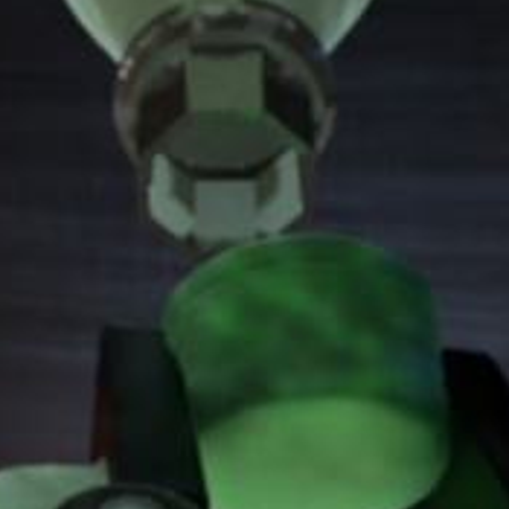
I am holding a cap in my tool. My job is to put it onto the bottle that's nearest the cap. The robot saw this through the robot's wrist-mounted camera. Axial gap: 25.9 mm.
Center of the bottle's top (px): (225, 187)
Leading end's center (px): (296, 307)
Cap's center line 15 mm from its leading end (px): (307, 441)
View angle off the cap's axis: 54 degrees
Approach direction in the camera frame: [0.06, -0.63, 0.78]
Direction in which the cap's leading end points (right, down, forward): [0.01, -0.83, 0.55]
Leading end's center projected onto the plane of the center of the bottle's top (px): (285, 163)
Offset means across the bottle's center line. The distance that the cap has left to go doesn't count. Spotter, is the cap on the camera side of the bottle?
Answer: Yes
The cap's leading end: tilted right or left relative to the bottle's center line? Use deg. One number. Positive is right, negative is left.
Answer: -1
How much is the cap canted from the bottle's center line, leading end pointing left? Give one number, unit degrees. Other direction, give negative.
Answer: 1
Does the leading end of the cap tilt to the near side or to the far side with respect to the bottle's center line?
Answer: Near side
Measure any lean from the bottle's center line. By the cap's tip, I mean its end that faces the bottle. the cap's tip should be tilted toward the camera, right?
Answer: no
